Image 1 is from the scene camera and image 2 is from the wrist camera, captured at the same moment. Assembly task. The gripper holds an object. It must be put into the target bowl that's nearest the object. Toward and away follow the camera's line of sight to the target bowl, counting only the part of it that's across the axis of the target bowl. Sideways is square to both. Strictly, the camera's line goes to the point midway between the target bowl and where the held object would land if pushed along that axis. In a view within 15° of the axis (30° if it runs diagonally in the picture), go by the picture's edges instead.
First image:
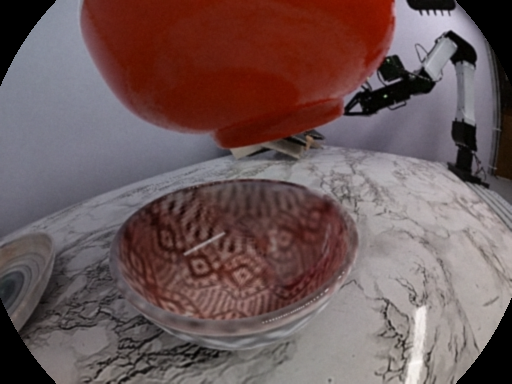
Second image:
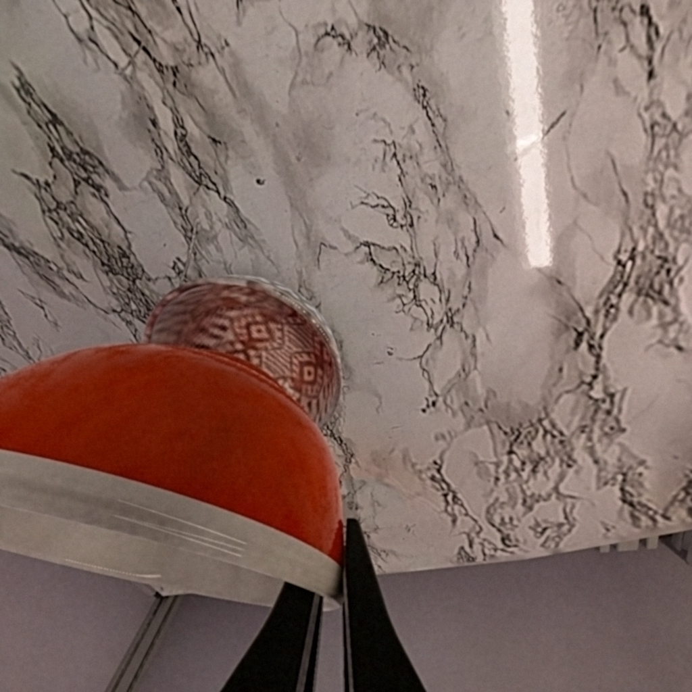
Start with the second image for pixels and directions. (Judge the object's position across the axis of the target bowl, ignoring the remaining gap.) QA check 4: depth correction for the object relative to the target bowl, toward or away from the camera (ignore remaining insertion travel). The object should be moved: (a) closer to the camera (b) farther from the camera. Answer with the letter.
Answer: b
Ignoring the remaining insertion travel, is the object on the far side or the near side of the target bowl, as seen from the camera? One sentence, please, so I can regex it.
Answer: It is on the near side.
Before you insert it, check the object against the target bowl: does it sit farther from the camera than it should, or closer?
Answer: Closer
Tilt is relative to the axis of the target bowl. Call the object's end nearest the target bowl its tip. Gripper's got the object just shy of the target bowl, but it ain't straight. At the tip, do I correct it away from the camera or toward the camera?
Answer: Away
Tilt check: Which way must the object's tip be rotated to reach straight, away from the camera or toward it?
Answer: The tip must be rotated 15° away from the camera.
